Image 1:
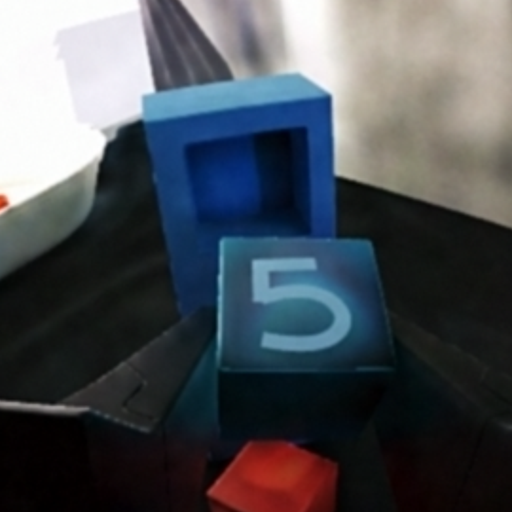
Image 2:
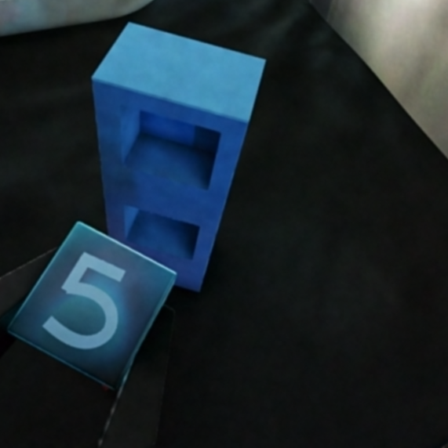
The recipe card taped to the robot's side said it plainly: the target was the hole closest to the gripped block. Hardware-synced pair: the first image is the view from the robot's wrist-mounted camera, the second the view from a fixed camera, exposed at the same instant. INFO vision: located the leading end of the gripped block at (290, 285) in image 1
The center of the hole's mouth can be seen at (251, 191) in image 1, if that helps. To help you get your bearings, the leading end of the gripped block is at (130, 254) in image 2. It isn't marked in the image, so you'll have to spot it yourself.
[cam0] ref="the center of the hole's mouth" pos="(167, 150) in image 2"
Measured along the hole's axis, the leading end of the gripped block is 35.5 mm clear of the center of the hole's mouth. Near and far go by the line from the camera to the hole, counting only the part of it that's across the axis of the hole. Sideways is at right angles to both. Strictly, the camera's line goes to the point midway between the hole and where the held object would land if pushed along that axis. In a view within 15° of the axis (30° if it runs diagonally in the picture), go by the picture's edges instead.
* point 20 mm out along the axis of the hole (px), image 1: (269, 225)
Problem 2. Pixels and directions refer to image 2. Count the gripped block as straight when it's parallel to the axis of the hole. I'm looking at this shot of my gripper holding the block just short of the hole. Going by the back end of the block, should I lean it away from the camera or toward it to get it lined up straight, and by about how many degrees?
Toward the camera, 18°
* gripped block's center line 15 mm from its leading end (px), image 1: (294, 343)
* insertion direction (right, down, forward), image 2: [0.22, -0.73, 0.65]
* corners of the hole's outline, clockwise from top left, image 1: (182, 144), (307, 125), (311, 234), (199, 253)
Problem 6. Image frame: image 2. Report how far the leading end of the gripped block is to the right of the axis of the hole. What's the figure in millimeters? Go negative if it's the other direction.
1.8
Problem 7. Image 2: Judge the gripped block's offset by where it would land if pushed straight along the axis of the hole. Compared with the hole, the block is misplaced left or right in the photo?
Right
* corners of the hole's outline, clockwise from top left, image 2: (119, 103), (221, 132), (208, 190), (122, 166)
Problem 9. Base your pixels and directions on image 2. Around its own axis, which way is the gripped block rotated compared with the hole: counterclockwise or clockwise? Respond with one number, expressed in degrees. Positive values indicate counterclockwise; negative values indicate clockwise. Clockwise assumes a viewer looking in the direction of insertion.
-5
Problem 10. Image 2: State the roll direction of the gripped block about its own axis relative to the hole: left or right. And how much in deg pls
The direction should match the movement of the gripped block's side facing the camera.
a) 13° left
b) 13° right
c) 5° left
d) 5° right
d
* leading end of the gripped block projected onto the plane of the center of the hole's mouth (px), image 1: (256, 213)
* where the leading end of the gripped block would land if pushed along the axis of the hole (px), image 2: (168, 163)
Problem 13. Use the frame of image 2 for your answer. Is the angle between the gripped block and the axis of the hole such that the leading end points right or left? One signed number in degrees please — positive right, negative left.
8
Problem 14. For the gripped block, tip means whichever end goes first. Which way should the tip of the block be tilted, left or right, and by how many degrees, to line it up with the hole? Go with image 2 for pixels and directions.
Left, 8 degrees
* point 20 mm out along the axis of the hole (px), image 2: (147, 199)
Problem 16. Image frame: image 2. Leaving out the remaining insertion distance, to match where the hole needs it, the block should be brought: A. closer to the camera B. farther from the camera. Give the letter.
A
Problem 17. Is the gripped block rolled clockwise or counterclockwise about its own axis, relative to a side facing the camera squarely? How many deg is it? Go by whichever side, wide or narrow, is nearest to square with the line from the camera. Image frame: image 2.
7° counterclockwise
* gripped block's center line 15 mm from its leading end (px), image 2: (102, 303)
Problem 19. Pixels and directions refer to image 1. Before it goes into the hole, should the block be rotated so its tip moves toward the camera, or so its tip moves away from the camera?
It should be rotated so its tip moves away from the camera.
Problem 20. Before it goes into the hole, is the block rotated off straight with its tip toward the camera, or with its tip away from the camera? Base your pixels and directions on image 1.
It's rotated with its tip toward the camera.
